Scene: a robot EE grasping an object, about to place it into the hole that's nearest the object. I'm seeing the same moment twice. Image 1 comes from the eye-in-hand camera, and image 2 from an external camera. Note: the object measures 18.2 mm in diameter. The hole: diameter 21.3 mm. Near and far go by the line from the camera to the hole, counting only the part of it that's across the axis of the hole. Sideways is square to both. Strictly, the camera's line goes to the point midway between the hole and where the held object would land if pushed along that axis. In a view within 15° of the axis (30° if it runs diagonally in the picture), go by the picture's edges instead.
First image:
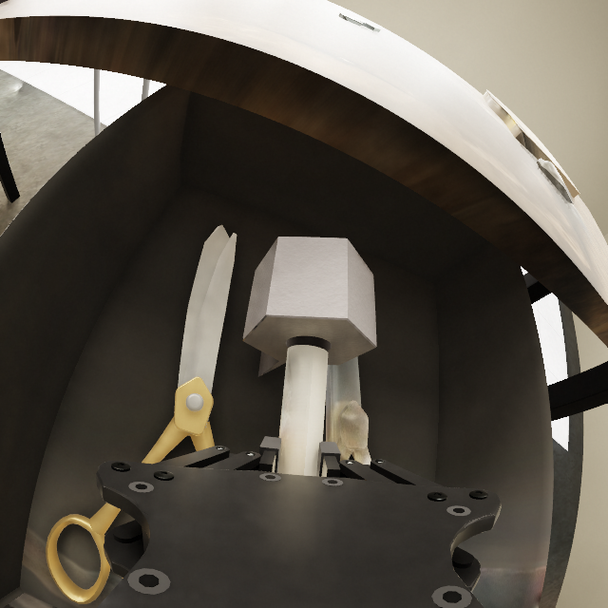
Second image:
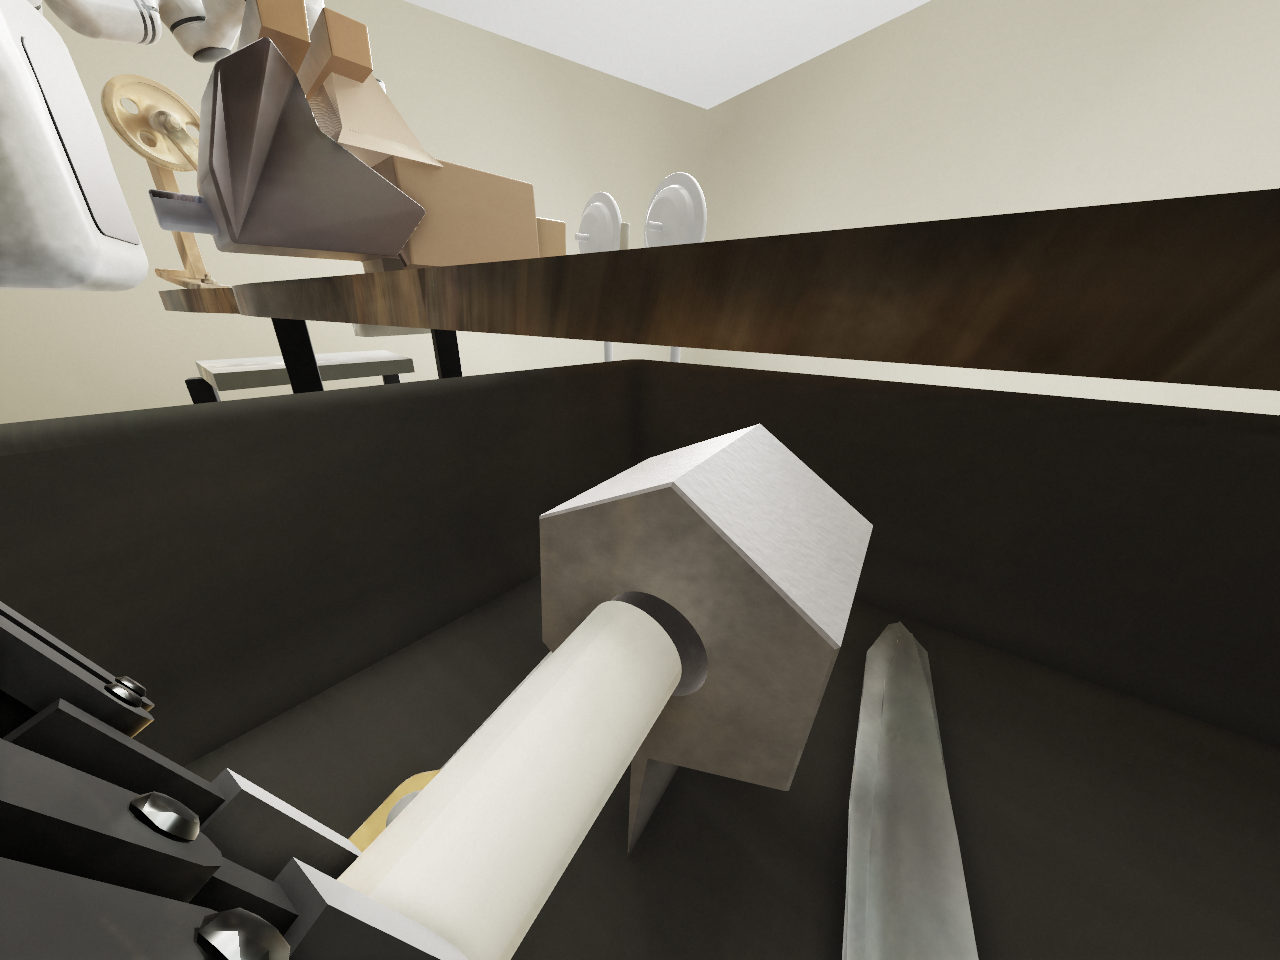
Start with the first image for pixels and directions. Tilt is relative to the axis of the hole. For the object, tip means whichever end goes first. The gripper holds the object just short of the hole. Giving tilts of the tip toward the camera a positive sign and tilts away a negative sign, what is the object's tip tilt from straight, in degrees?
+4.0°

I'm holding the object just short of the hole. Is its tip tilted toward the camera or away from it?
Toward the camera.

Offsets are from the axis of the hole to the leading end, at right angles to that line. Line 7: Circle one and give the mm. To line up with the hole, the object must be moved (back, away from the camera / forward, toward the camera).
Back, away from the camera, 2.5 mm

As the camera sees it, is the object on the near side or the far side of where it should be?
the near side
